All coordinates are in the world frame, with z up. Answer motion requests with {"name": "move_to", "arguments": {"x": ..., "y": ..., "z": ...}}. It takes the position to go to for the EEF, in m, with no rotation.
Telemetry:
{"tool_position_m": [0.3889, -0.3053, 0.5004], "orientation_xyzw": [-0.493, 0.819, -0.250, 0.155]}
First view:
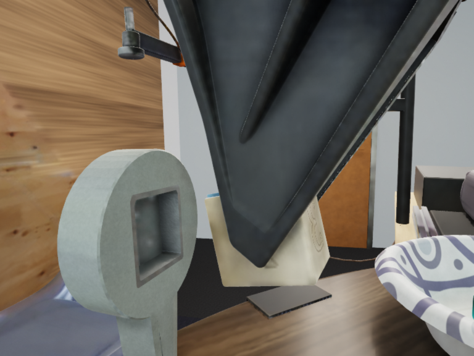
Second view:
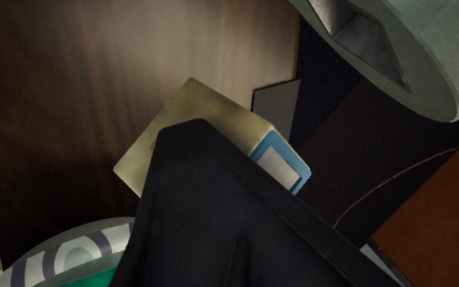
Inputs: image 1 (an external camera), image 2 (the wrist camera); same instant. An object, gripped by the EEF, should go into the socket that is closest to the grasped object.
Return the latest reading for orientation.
[-0.493, 0.819, -0.250, 0.155]
